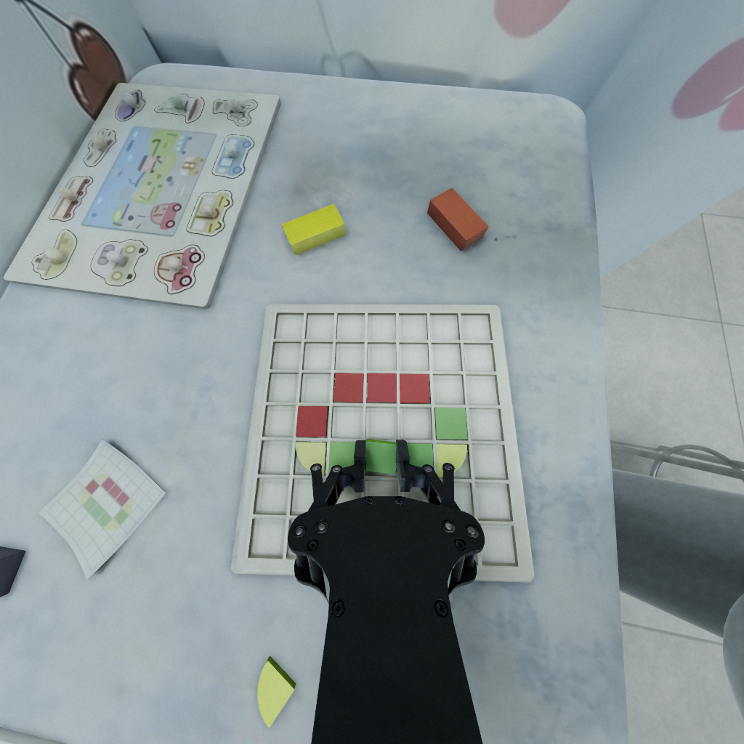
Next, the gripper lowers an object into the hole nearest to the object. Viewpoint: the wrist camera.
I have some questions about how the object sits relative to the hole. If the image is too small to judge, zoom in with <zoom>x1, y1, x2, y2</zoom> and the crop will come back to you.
<zoom>340, 410, 440, 510</zoom>
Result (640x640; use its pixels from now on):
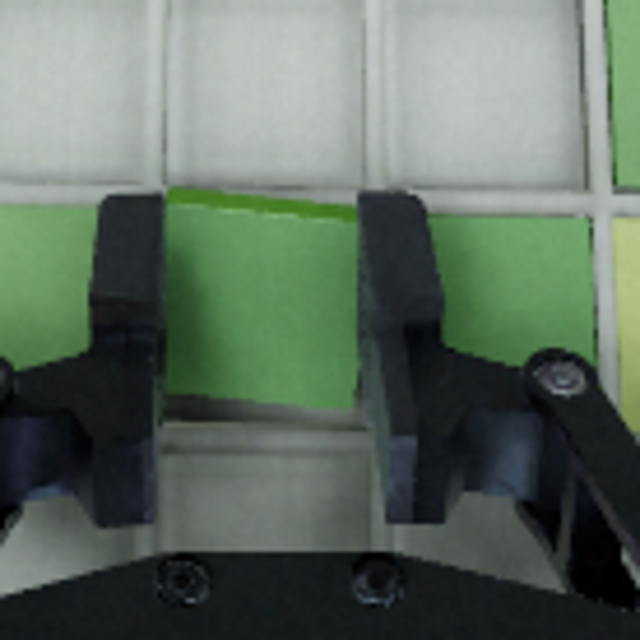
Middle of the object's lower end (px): [260, 291]
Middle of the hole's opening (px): [263, 318]
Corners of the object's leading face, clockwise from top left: [167, 186], [379, 208], [349, 391], [145, 370]
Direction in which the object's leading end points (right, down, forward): [0.00, -0.24, 0.97]

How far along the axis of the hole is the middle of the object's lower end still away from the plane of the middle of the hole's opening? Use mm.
Unclear when looking along the axis: about 0 to 17 mm. A look from the side would settle it.
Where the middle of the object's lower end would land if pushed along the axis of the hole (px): [259, 280]

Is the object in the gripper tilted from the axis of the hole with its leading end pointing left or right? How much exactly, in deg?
Unclear from this view: somewhere between 5 deg left and 28 deg right. A closer look or another angle would help.

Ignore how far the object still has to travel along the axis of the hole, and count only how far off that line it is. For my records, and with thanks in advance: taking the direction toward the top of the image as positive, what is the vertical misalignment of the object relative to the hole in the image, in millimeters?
+5 mm

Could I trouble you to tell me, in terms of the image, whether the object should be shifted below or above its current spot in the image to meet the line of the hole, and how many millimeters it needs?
Below, 5 mm

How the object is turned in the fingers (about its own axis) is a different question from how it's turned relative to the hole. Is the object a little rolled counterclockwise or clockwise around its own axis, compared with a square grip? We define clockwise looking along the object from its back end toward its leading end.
Clockwise

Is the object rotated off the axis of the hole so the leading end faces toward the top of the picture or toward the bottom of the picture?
Up

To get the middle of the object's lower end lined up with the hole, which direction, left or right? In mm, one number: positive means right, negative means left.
1

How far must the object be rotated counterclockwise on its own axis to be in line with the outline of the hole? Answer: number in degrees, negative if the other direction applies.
6

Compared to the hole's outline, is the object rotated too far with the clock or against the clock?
with
